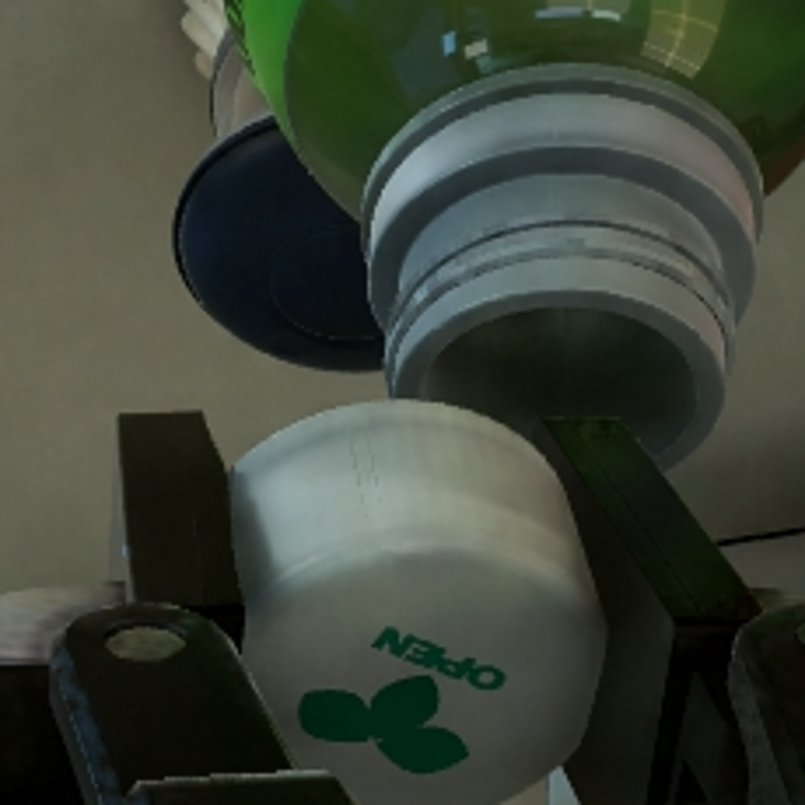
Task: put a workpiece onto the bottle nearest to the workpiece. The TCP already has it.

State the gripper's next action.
Tilt the workpiece's rear end 11.1 degrees left and 12.8 degrees away from the camera, pivoting on its leading end. Shift the workpiece 13 mm right and 3 mm towards the camera. Then push it straight on.
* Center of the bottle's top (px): [555, 401]
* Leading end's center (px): [375, 548]
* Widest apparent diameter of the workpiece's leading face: 388 px
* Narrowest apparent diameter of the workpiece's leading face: 288 px
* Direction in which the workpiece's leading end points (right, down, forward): [0.01, -0.67, 0.74]
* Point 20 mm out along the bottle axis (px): [552, 607]
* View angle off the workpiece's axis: 40.7 degrees
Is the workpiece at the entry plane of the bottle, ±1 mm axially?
No
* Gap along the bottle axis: 13 mm
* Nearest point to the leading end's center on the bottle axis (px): [553, 528]
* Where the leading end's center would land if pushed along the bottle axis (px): [384, 424]
